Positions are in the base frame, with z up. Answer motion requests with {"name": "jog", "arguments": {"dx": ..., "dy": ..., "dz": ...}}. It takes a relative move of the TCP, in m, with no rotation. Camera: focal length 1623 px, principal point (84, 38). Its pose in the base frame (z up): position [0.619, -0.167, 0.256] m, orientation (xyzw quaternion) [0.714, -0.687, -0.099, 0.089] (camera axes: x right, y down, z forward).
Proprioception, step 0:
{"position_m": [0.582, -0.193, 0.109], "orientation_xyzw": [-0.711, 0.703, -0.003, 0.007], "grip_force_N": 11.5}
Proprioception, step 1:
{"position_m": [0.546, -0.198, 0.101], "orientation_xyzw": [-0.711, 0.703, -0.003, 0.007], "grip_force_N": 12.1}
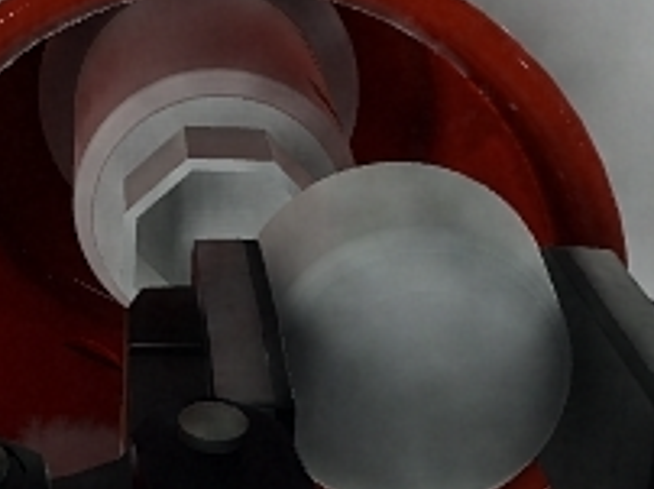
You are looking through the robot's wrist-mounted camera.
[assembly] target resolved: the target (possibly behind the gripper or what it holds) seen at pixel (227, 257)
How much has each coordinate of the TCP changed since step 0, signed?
[-0.036, -0.005, -0.008]
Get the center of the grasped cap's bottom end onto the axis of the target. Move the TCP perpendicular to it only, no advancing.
{"name": "jog", "arguments": {"dx": -0.007, "dy": 0.015, "dz": 0.000}}
